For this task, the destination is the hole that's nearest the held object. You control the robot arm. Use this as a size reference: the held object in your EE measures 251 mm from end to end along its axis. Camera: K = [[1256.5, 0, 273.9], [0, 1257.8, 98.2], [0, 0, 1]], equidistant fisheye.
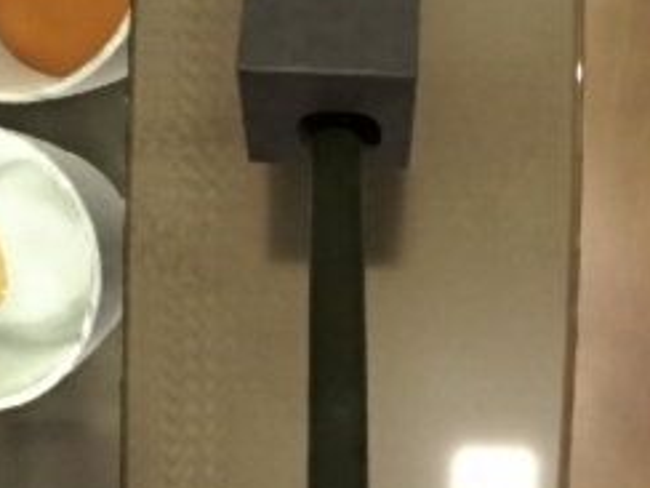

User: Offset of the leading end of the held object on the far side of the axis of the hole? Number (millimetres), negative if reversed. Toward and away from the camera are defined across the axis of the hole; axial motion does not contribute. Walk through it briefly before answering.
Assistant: Leading end at (335, 140), hole at (338, 133)
Gap along the axis ≈ 2.9 mm
Pushed straight in, it lands at (336, 123)
Its miss has a component of 9.9 px nearer to the camera
Scale that way ≈ 3.27 px/mm
Offset = 9.9 / 3.27 = 3.0 mm
Final answer: -3.0
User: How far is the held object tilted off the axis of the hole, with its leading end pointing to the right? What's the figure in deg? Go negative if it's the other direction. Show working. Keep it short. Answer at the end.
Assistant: Leading end at (335, 140)
50 mm back along its center line: (338, 442)
If it were straight, that would be at (314, 469)
The difference has a component of 21.2 px to the right
At about 7.76 px/mm, that's 21.2 / 7.76 = 2.7 mm
Its back end leans asin(2.7 / 50) = 3° that way, so its leading end points to the left
Final answer: -3
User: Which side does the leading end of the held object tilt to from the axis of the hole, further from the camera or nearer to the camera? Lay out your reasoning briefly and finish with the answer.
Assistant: If it were straight, the held object would be seen about 61° from end-on
It's seen about 49° from end-on
Its back end leans 61 - 49 = 12° nearer to the camera, so its leading end points further from the camera
Final answer: Further
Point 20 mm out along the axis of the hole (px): (331, 253)
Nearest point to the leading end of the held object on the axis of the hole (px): (337, 150)
